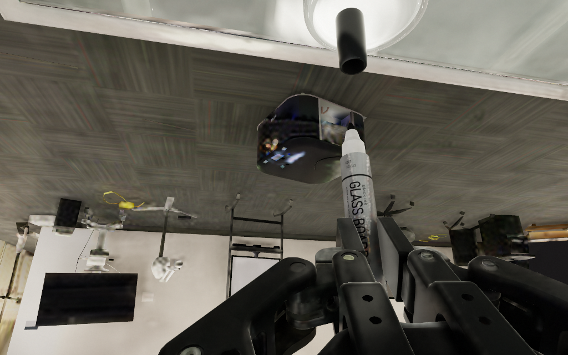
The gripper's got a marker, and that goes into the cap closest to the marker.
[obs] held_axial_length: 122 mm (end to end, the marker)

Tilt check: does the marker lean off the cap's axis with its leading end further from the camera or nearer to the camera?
Further
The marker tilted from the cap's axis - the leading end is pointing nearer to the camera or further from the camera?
Further
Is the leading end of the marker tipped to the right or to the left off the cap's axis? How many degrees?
Left, 2°
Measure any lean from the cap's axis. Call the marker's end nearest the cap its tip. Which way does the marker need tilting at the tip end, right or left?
Right
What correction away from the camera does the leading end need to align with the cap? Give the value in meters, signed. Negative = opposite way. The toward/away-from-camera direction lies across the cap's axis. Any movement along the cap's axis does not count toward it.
-0.0060
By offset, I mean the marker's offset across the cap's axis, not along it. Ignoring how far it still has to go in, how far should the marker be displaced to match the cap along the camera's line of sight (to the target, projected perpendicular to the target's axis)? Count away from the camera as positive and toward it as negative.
-6.0 mm
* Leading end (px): [350, 123]
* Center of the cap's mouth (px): [353, 66]
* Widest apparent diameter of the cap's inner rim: 23 px
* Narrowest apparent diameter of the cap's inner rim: 15 px
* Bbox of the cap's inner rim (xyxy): [341, 58, 364, 73]
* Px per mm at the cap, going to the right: 1.7
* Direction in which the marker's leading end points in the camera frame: [-0.01, -0.89, 0.46]
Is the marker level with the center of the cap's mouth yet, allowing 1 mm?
No
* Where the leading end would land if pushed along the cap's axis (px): [346, 74]
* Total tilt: 5°
